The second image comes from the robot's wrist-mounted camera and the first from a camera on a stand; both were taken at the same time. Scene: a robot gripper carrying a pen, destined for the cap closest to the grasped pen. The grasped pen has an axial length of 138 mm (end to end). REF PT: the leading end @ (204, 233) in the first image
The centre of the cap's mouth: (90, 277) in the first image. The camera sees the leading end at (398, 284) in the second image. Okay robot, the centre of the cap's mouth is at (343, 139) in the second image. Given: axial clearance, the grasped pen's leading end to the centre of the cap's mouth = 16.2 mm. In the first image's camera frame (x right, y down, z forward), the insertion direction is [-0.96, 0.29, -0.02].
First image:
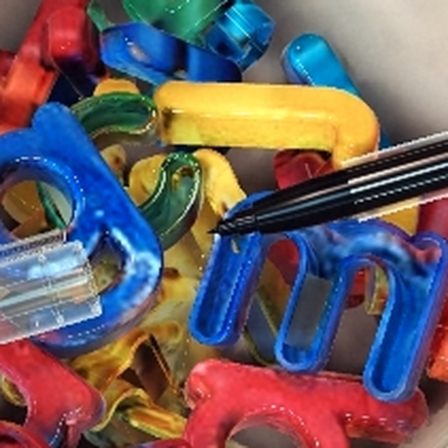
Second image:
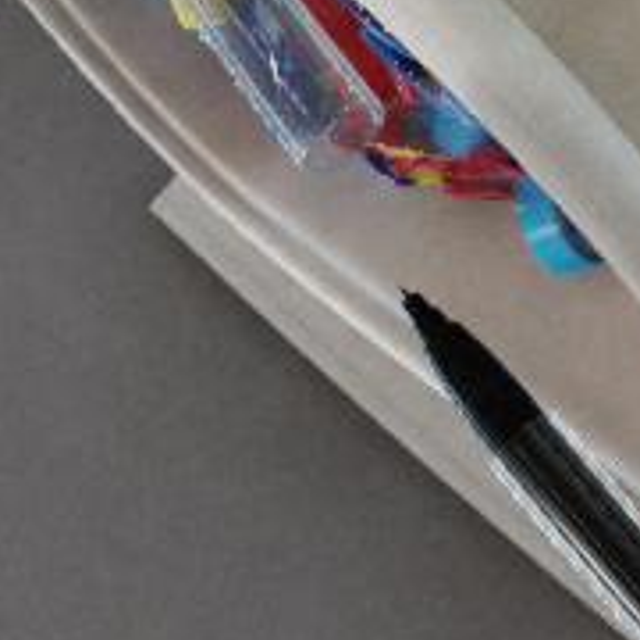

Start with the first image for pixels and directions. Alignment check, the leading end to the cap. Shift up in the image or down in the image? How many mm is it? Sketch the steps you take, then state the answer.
Leading end at (204, 233), cap at (90, 277)
Gap along the axis ≈ 16.2 mm
Pushed straight in, it lands at (85, 269)
Its miss has a component of 8.9 px up in the image
Scale that way ≈ 7.62 px/mm
Offset = 8.9 / 7.62 = 1.2 mm
Final answer: Down, 1.2 mm
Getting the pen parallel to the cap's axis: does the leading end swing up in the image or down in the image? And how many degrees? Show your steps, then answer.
Leading end at (204, 233)
20 mm back along its center line: (352, 191)
If it were straight, that would be at (351, 190)
The difference has a component of 1.3 px down in the image
At about 7.66 px/mm, that's 1.3 / 7.66 = 0.2 mm
Its tail end leans asin(0.2 / 20) = 1° that way, so its leading end points up in the image
Final answer: Down, 1 degree
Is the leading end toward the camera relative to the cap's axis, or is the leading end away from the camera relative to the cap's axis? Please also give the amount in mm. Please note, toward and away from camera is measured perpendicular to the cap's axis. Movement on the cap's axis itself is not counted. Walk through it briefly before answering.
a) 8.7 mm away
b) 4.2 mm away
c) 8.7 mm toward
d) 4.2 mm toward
The first image: leading end at (204, 233), cap at (90, 277)
The second image: leading end at (398, 284), cap at (343, 139)
Let g be the gap along the axis, d the offset away from the first image's camera, and s the offset downward in the first image
s ≈ -1.2 mm
In the first image it looks 15.9 mm out along the axis: 1.0 g + 0.07 d = 15.9
In the second image it looks -4.4 mm across the axis (right is positive): 0.97 d + 0.25 s = -4.4
Solving: g = 16.2 mm, d = -4.2 mm
Final answer: d
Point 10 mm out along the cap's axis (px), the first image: (163, 255)
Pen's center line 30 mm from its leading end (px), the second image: (590, 520)
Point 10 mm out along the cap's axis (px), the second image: (397, 209)
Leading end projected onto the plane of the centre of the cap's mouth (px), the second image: (309, 168)
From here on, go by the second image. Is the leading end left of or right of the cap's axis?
Left
